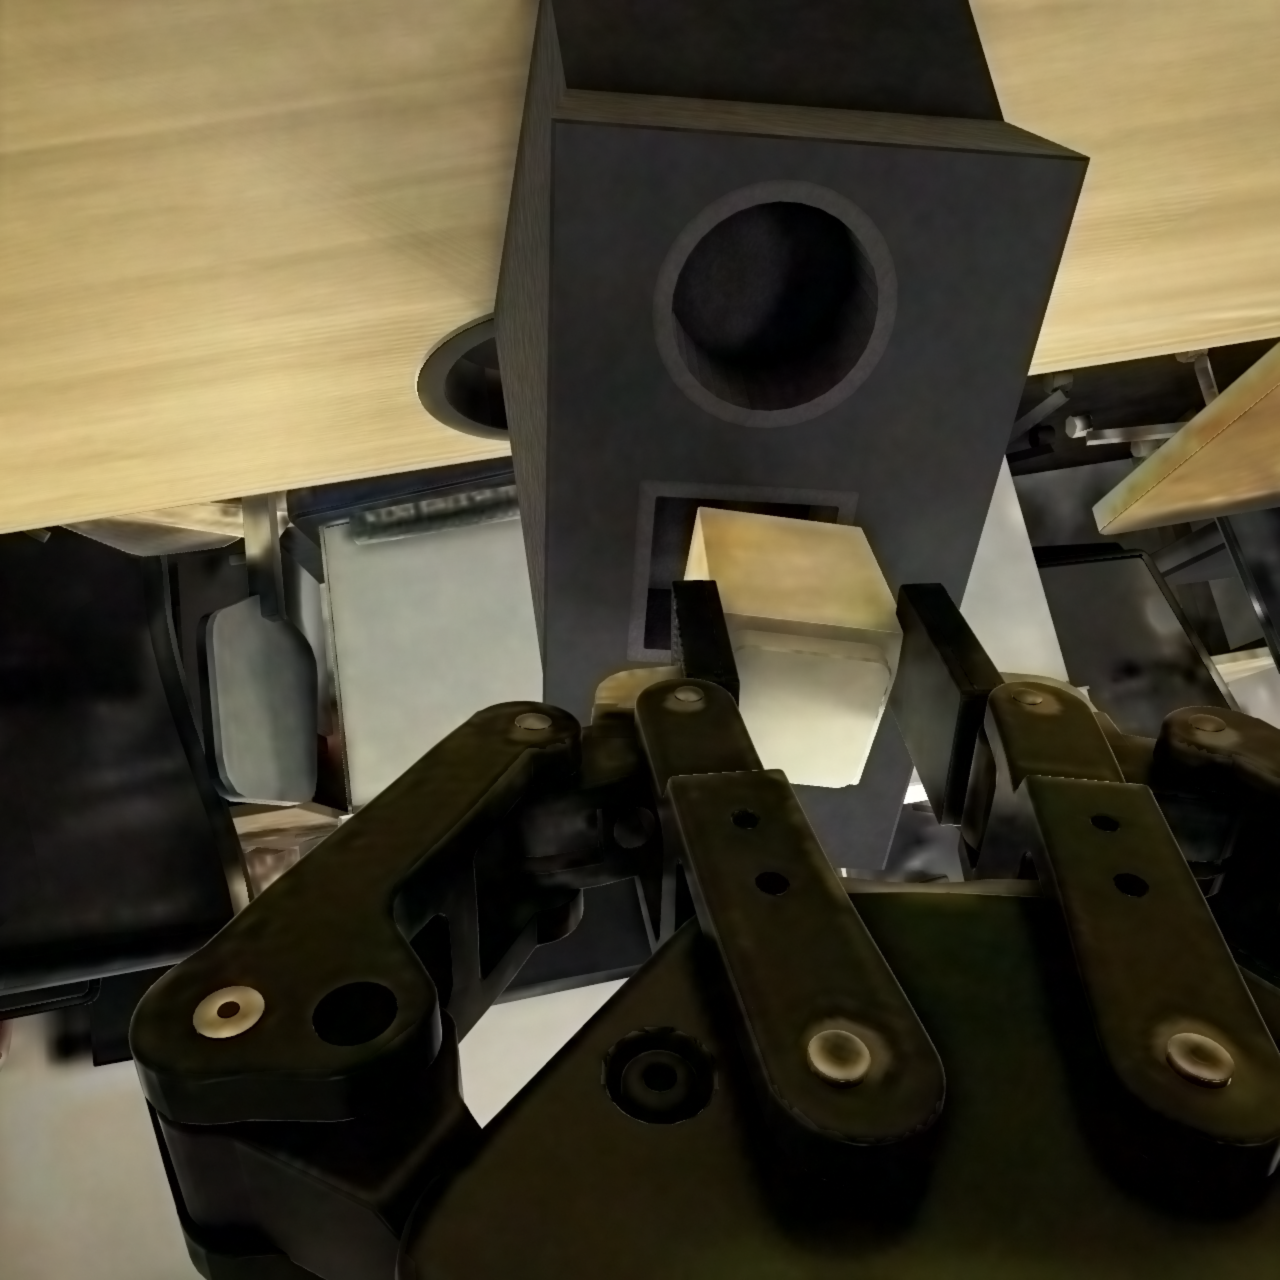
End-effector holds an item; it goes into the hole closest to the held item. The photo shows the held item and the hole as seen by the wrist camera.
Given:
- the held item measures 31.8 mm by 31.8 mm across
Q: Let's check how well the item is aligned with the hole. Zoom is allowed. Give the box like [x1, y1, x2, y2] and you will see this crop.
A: [550, 350, 950, 750]
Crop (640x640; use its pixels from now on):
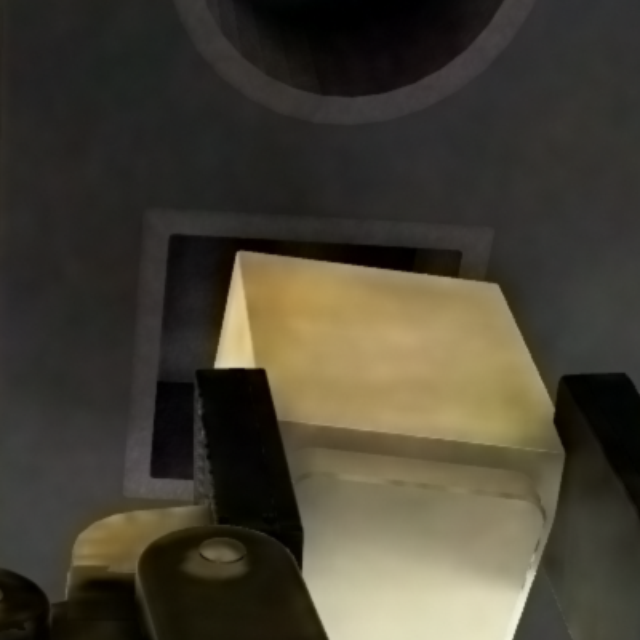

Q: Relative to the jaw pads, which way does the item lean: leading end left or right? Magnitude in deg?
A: Left, 1°

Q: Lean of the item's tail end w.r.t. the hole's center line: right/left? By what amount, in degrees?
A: Right, 1°

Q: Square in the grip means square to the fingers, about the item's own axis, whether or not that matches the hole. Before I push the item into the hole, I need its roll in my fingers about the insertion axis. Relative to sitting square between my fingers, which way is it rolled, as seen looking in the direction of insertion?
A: Clockwise

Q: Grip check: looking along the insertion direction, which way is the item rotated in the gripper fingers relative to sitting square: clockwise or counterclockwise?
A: Clockwise

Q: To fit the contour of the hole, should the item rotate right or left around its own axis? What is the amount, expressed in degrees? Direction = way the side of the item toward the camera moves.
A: Left, 5°

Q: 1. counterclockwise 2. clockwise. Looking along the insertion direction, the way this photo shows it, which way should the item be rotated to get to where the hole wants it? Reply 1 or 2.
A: 1

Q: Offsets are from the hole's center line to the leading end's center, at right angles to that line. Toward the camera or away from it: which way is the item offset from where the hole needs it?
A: Toward

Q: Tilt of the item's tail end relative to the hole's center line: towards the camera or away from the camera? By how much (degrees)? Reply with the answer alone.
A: Towards, 1°
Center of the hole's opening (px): [299, 369]
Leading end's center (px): [340, 381]
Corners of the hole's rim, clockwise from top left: [169, 233], [463, 250], [415, 491], [148, 478]
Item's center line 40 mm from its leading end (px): [387, 575]
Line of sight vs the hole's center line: 31°
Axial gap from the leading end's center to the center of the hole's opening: 10.0 mm
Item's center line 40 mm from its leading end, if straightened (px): [382, 582]
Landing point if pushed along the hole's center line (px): [332, 341]
